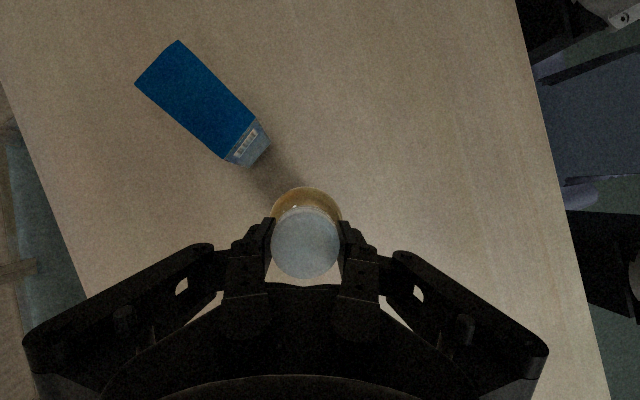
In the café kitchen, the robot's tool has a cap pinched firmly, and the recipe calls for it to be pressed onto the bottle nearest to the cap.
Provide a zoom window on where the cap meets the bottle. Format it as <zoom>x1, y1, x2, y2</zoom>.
<zoom>240, 170, 380, 310</zoom>
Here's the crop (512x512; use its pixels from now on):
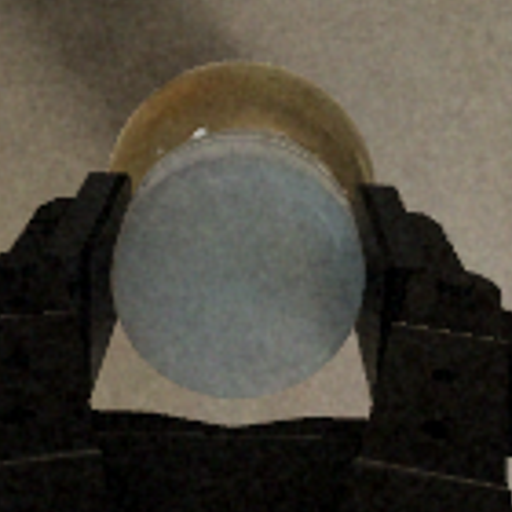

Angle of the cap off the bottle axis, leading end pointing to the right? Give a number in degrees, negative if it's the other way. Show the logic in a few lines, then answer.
Leading end at [239, 243]
20 mm back along its center line: [238, 283]
If it were straight, that would be at [248, 267]
The difference has a component of 9.5 px to the left
At about 6.51 px/mm, that's 9.5 / 6.51 = 1.5 mm
Its back end leans asin(1.5 / 20) = 4° that way, so its leading end points to the right
Final answer: 4

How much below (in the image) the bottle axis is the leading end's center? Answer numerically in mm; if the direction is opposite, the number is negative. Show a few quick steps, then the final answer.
Leading end at [239, 243], bottle at [259, 229]
Gap along the axis ≈ 4.9 mm
Pushed straight on, it lands at [238, 238]
Its miss has a component of 8.5 px toward the bottom of the picture
Scale that way ≈ 5.47 px/mm
Offset = 8.5 / 5.47 = 1.6 mm
Final answer: 1.6

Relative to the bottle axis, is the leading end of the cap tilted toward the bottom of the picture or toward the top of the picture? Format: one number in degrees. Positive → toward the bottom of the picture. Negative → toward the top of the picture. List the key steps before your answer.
Leading end at [239, 243]
20 mm back along its center line: [238, 283]
If it were straight, that would be at [248, 267]
The difference has a component of 15.7 px toward the bottom of the picture
At about 6.47 px/mm, that's 15.7 / 6.47 = 2.4 mm
Its back end leans asin(2.4 / 20) = 7° that way, so its leading end points toward the top of the picture
Final answer: -7

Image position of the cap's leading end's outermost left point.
[122, 243]

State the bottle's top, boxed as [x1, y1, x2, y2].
[161, 133, 354, 325]
